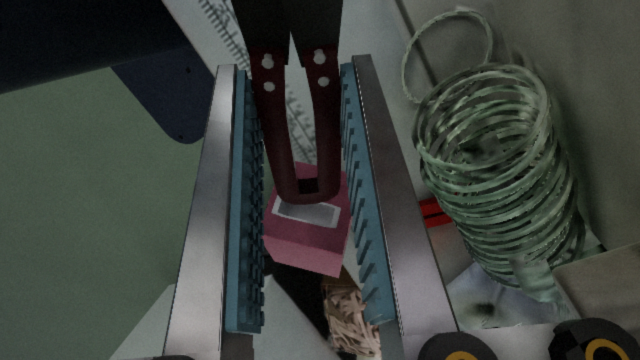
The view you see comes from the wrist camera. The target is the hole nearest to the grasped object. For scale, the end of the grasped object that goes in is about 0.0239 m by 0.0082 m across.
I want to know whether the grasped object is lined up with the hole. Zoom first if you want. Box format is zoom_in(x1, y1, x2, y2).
zoom_in(200, 0, 480, 280)
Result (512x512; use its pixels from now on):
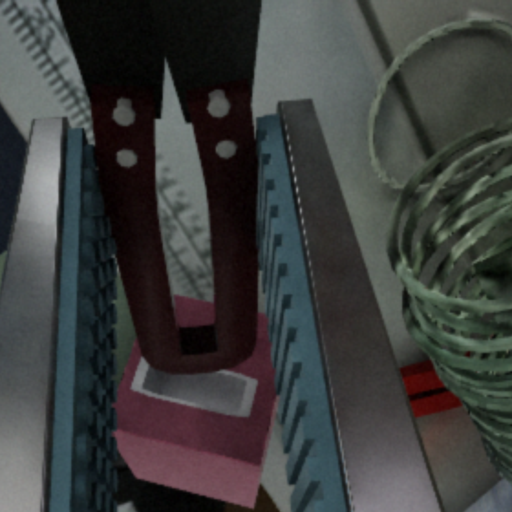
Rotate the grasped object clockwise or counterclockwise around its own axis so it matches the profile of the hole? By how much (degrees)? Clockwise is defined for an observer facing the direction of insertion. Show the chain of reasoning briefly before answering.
Across its leading end, its midline runs from (167, 362) to (234, 356)
Matched to the hole, that would run from (169, 353) to (233, 366)
So it's rolled about 20° counterclockwise
Answer: 20° clockwise
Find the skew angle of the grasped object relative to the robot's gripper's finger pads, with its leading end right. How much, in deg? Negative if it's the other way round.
0
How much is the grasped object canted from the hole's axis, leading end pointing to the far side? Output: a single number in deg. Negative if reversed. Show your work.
Leading end at (200, 359)
50 mm back along its center line: (181, 189)
If it were straight, that would be at (183, 222)
The difference has a component of 34.5 px to the far side
At about 5.24 px/mm, that's 34.5 / 5.24 = 6.6 mm
Its rear end leans asin(6.6 / 50) = 8° that way, so its leading end points to the near side
Answer: -8
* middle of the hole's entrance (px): (194, 384)
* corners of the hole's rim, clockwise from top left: (151, 356), (247, 379), (238, 413), (140, 390)
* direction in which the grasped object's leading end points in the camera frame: [0.03, 0.57, 0.82]
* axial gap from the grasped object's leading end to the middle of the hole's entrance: 15.8 mm
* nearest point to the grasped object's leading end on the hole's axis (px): (189, 358)
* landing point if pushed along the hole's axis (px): (204, 385)
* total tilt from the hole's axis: 8°
